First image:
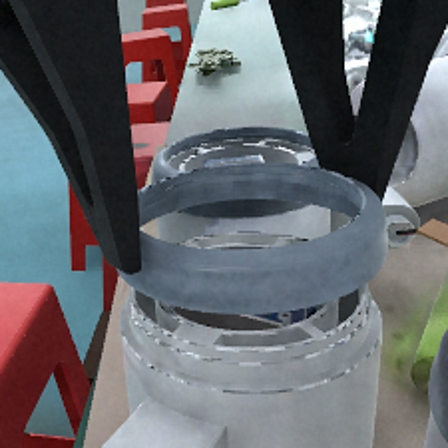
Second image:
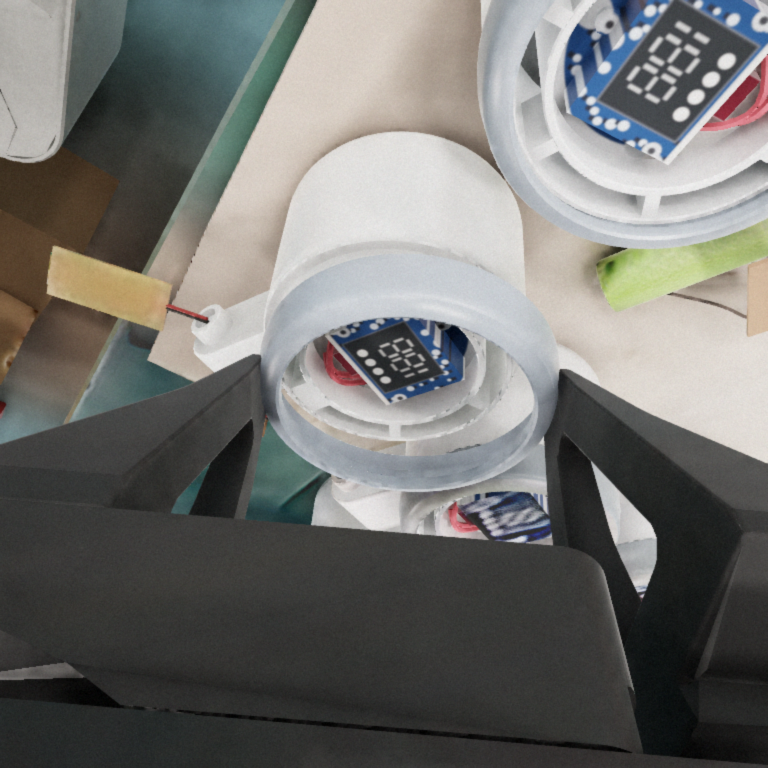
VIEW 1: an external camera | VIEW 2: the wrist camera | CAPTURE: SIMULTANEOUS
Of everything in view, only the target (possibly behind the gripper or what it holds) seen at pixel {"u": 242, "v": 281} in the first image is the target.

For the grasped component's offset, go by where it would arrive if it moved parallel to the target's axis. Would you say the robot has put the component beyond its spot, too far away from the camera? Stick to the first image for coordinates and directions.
Yes
